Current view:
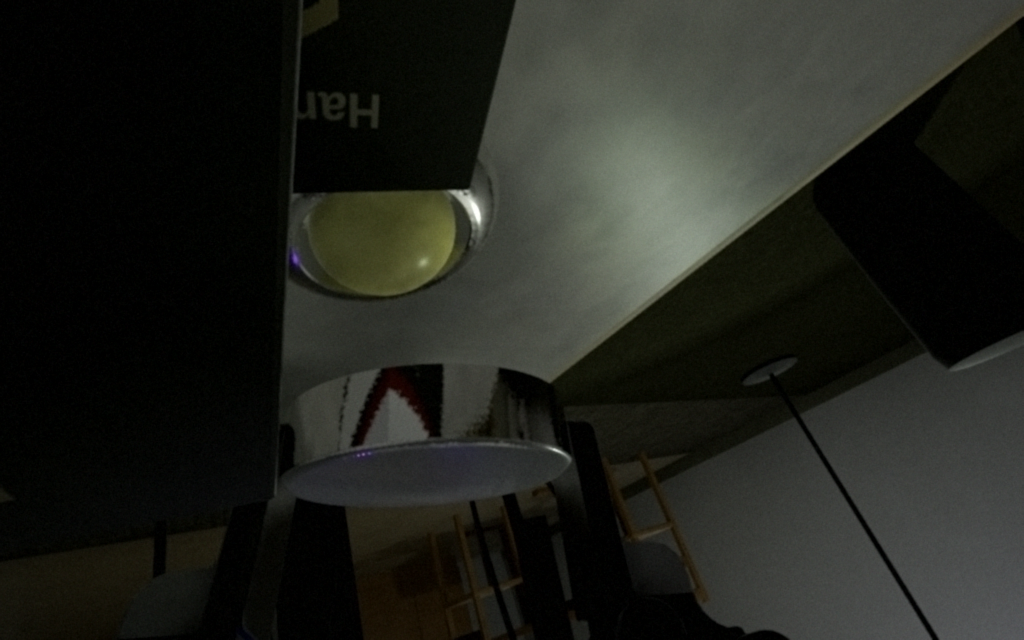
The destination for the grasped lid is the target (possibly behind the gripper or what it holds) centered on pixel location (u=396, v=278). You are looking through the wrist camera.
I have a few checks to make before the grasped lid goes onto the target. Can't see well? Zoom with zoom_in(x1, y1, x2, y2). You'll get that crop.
zoom_in(180, 240, 580, 640)
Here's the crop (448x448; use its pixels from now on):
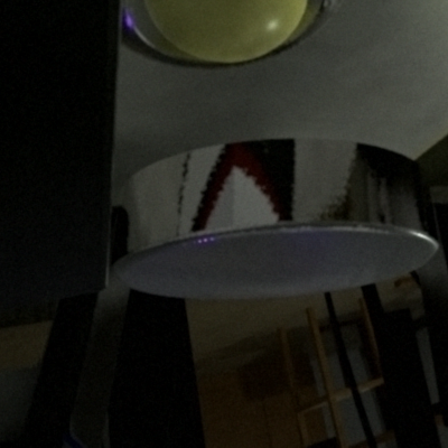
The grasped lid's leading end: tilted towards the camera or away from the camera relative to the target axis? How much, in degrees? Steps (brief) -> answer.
If it were straight, the grasped lid would be seen about 69° from end-on
It's seen about 72° from end-on
Its rear end leans 72 - 69 = 3° away from the camera, so its leading end points towards the camera
Answer: Towards, 3°
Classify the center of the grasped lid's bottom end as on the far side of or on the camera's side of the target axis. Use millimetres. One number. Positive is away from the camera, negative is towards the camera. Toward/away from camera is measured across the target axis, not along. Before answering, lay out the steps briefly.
Leading end at x=281, y=199, target at x=241, y=42
Gap along the axis ≈ 42.8 mm
Pushed straight on, it lands at x=242, y=41
Its miss has a component of 1.0 px towards the camera
Scale that way ≈ 2.42 px/mm
Offset = 1.0 / 2.42 = 0.4 mm
Answer: -0.4
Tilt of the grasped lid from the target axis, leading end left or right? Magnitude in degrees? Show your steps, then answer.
Leading end at x=281, y=199
10 mm back along its center line: x=282, y=246
If it were straight, that would be at x=291, y=244
The difference has a component of 9.9 px left
At about 5.0 px/mm, that's 9.9 / 5.0 = 2.0 mm
Its rear end leans asin(2.0 / 10) = 12° that way, so its leading end points right
Answer: Right, 12°
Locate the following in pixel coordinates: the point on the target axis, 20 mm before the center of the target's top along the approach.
x=258, y=110
